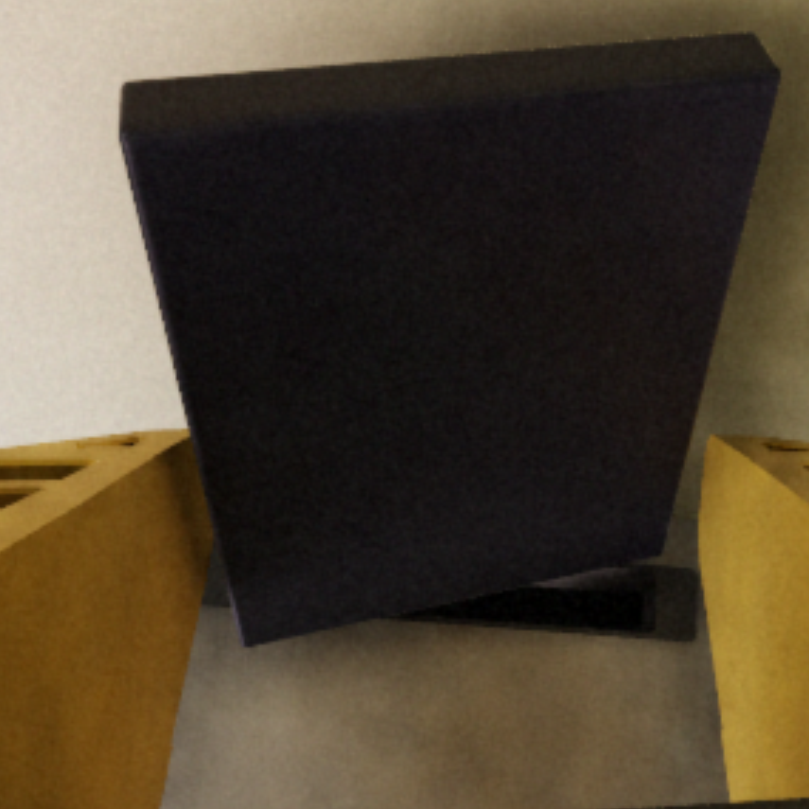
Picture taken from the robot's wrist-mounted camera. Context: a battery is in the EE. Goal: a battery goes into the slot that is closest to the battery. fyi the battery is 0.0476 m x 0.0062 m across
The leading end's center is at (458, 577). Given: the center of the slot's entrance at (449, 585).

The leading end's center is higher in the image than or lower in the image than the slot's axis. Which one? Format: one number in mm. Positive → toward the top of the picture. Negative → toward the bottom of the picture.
0.3
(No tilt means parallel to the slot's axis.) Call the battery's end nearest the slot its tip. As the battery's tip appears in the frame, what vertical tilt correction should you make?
Tip tilted up
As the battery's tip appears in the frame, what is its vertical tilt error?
Tip tilted down
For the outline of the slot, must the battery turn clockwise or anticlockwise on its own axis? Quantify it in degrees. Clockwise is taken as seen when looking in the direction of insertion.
18° clockwise
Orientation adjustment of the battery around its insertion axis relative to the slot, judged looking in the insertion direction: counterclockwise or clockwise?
clockwise
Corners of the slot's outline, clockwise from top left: (243, 538), (657, 571), (655, 633), (229, 600)
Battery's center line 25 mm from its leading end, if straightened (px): (459, 513)
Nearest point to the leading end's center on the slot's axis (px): (449, 579)
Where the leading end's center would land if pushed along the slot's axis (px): (458, 583)
